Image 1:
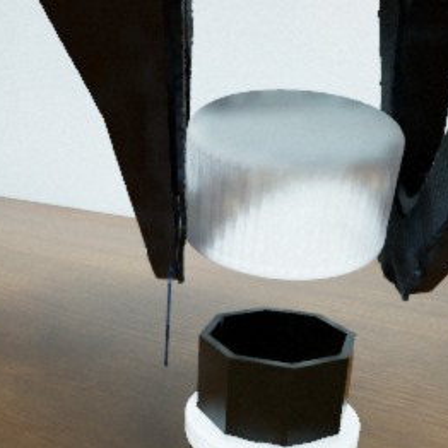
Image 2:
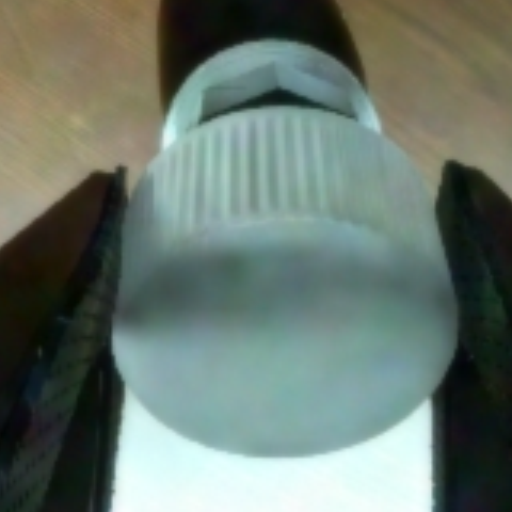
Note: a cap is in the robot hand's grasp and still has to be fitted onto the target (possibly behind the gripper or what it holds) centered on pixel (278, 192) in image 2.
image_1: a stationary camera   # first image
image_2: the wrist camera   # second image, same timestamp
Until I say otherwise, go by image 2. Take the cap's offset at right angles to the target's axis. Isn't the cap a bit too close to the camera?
Yes

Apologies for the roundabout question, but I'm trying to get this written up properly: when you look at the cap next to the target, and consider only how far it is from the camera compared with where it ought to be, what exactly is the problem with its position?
It's too close to the camera

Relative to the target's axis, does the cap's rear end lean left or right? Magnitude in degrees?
2 deg left

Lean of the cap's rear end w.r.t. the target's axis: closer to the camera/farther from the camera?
farther

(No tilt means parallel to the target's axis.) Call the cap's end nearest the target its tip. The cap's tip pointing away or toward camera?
toward
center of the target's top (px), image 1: [278, 334]
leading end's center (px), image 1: [280, 226]
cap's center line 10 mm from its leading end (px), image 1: [288, 165]
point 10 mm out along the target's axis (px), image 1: [283, 274]
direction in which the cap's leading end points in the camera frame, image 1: [0.00, 0.79, 0.62]
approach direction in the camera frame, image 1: [0.00, 0.92, 0.40]
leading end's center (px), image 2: [279, 239]
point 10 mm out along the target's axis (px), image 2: [283, 226]
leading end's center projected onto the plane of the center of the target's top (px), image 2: [272, 180]
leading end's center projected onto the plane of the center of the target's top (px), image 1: [271, 330]
